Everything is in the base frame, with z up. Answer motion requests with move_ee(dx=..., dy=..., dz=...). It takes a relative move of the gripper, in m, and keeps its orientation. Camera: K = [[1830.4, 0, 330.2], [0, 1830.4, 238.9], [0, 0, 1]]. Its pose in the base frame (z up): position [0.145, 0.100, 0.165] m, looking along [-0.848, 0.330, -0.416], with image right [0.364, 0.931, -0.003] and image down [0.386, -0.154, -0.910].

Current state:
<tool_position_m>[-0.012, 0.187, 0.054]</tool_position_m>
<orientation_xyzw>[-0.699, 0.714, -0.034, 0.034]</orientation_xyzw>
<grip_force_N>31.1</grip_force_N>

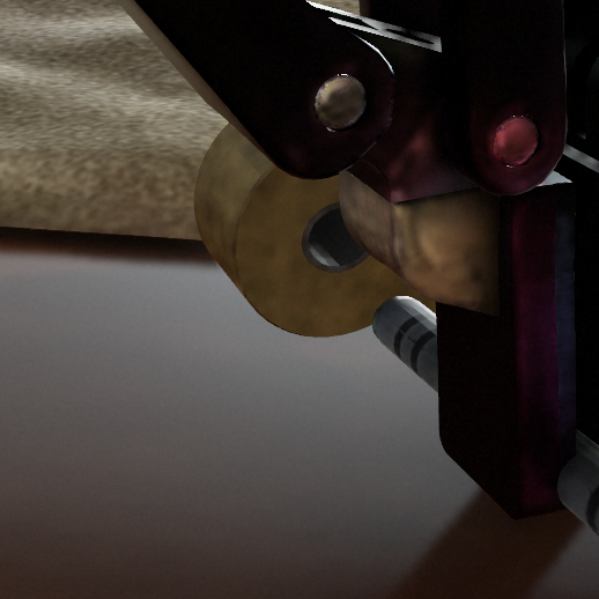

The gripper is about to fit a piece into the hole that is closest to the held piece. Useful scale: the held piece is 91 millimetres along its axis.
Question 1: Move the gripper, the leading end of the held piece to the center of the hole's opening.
move_ee(dx=-0.026, dy=0.002, dz=0.001)
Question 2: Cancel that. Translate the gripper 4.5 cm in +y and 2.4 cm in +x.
move_ee(dx=0.024, dy=0.045, dz=0.000)
